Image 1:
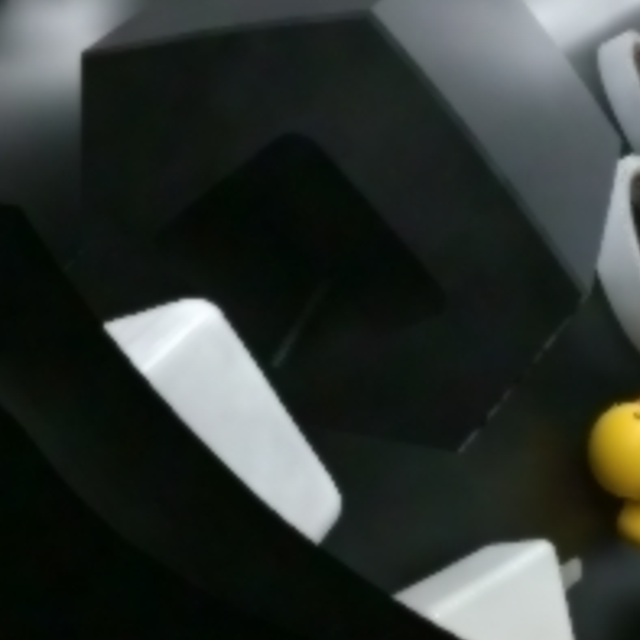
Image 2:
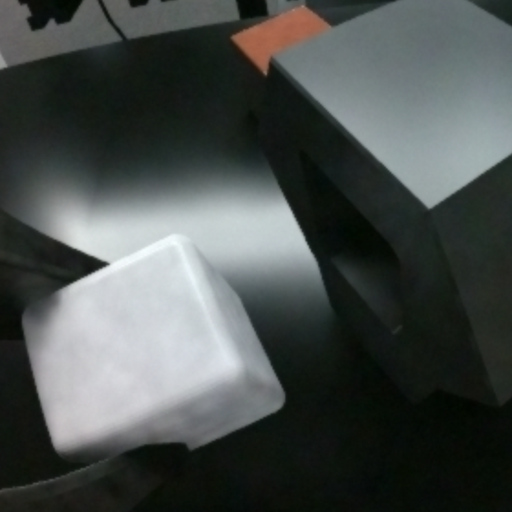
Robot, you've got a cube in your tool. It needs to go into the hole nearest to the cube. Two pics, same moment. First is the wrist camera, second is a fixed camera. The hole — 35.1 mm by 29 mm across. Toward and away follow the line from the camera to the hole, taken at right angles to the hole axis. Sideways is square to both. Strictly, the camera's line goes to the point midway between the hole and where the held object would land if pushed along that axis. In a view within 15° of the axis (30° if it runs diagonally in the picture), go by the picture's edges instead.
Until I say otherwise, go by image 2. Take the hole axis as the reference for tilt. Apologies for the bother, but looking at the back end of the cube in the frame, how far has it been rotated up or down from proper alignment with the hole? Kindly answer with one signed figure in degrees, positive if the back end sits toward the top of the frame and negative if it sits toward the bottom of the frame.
+6°
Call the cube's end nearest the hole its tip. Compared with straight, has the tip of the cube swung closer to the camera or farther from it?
closer
